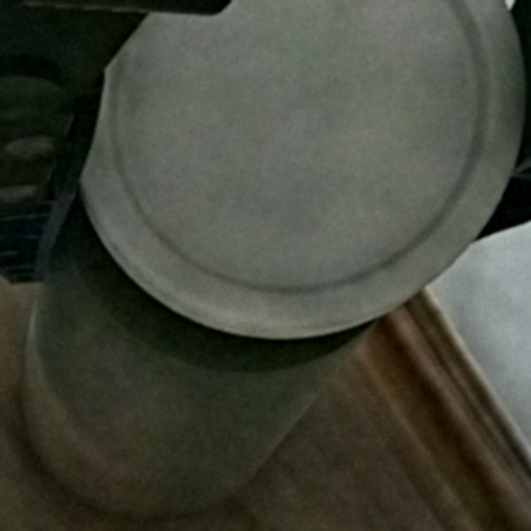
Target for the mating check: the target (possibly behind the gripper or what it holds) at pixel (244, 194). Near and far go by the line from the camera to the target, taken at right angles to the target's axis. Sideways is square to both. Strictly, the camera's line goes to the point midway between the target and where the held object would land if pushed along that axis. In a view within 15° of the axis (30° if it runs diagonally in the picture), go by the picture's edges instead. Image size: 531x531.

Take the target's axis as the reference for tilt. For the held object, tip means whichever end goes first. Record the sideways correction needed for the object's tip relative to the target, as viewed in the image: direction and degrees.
Right, 2°
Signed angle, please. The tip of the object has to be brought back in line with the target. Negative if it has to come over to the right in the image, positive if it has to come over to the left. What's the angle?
-2°
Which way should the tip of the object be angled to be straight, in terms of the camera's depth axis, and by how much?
Toward the camera, 3°
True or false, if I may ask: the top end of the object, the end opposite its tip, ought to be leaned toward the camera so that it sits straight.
False
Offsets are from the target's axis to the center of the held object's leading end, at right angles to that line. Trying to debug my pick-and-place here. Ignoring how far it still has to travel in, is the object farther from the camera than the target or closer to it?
Farther
